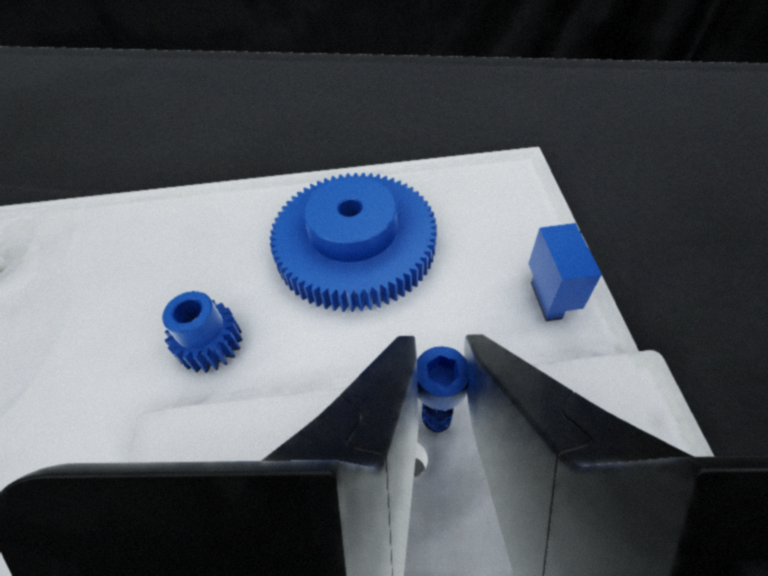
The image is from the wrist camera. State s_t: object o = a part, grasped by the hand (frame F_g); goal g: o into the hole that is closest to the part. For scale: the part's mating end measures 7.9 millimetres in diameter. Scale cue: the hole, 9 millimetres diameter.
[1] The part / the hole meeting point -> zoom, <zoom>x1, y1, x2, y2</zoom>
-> <zoom>310, 330, 510, 530</zoom>
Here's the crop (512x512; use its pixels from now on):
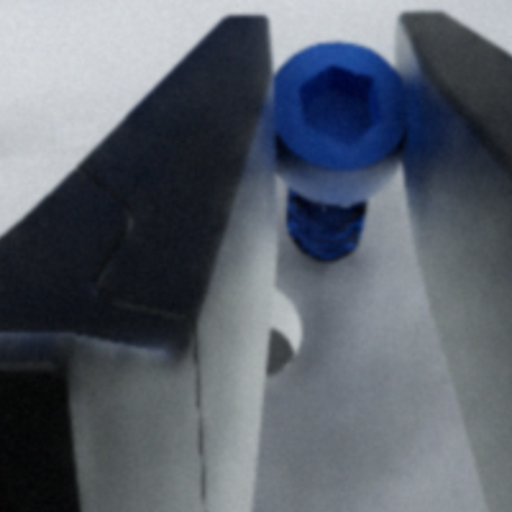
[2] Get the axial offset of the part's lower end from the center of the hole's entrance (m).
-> 0.002
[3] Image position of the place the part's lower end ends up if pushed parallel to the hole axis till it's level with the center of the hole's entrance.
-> [323, 230]
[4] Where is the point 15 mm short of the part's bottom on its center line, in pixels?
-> [331, 164]
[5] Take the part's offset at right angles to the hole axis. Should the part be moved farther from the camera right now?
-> No
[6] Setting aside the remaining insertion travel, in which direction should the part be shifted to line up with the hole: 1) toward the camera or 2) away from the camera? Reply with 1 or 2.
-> 1
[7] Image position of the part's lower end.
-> [324, 224]
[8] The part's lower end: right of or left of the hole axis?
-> right
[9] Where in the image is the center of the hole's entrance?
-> [255, 329]
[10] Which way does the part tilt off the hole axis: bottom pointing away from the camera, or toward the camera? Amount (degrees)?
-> 1° toward
